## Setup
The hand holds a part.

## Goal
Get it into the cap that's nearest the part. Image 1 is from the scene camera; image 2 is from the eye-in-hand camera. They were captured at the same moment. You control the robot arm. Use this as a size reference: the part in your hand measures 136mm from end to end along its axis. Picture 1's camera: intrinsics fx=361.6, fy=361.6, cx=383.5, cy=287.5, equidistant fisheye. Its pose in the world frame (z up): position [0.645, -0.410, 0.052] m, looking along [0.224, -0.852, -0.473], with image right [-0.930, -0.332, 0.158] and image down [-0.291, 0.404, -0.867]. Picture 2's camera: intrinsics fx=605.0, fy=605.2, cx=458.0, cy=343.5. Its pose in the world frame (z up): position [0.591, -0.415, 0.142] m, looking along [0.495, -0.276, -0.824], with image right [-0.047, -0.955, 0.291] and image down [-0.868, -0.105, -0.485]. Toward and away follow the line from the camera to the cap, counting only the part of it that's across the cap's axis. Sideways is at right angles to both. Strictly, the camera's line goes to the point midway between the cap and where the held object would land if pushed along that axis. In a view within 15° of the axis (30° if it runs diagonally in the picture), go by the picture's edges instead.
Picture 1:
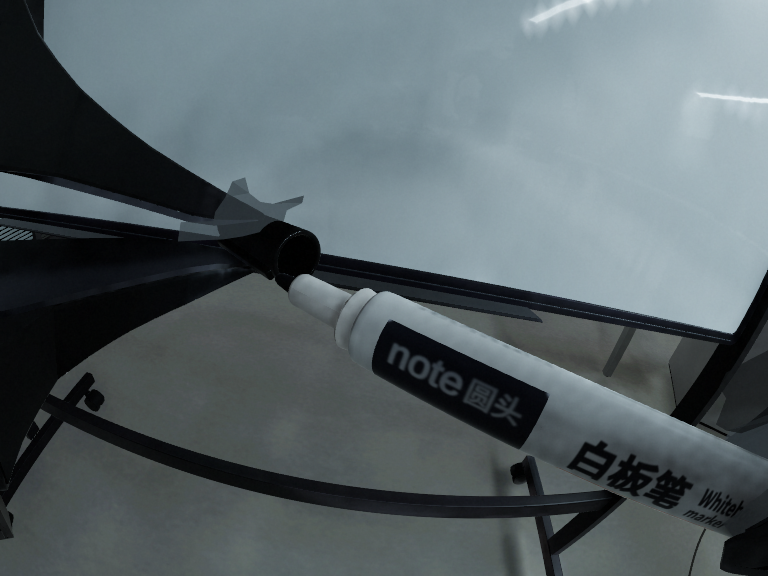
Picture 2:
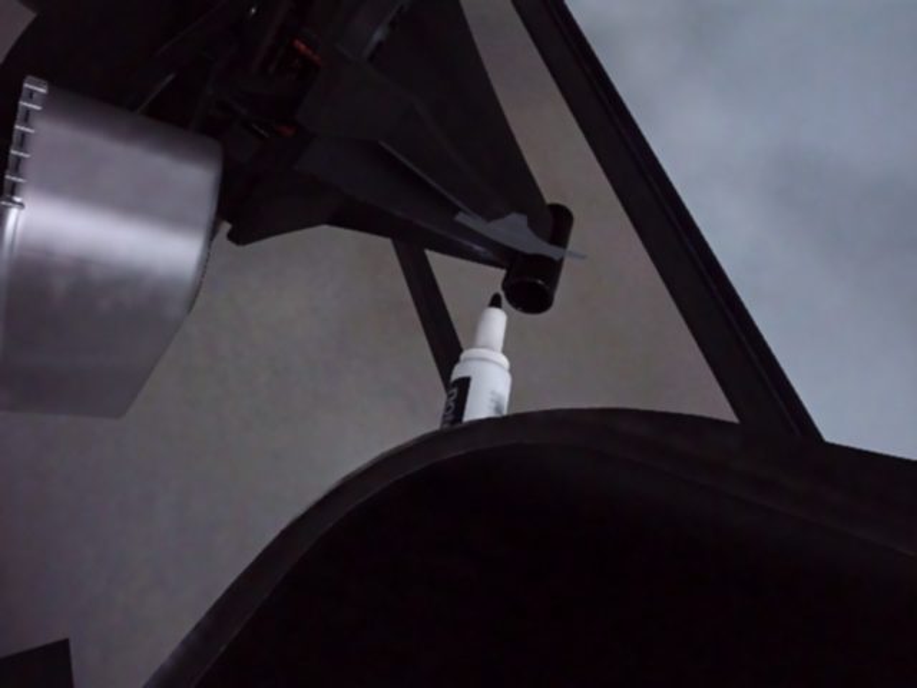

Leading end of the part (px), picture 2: (497, 293)
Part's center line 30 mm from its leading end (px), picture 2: (480, 385)
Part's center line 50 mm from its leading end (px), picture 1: (485, 383)
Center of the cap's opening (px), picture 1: (298, 258)
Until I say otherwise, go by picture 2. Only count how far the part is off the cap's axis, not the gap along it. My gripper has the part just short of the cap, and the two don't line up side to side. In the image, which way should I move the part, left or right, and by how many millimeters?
Right, 8.3 mm
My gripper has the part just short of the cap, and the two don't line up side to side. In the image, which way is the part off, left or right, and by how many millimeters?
Left, 8.3 mm
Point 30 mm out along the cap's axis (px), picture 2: (499, 379)
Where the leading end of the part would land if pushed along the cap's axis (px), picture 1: (270, 272)
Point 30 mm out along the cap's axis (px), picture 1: (392, 309)
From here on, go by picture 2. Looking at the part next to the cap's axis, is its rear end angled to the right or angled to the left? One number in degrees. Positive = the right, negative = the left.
+8
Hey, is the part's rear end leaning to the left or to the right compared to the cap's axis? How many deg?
Right, 8°
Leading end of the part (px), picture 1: (276, 276)
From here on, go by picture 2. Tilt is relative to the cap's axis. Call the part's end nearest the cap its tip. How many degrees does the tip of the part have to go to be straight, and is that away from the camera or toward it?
4°, away from the camera
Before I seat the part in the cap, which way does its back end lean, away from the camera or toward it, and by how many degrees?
Away from the camera, by 4 degrees.
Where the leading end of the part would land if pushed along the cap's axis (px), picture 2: (500, 287)
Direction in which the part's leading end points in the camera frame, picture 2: [0.18, -0.81, 0.56]
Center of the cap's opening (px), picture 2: (528, 296)
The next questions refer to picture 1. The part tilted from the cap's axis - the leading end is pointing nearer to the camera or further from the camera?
Nearer
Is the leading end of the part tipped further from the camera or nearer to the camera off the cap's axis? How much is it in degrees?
Nearer, 8°
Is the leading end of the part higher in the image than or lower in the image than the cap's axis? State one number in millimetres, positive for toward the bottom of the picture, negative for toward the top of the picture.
+6.3
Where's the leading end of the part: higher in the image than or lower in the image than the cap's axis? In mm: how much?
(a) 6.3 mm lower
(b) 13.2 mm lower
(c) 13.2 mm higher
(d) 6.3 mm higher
a
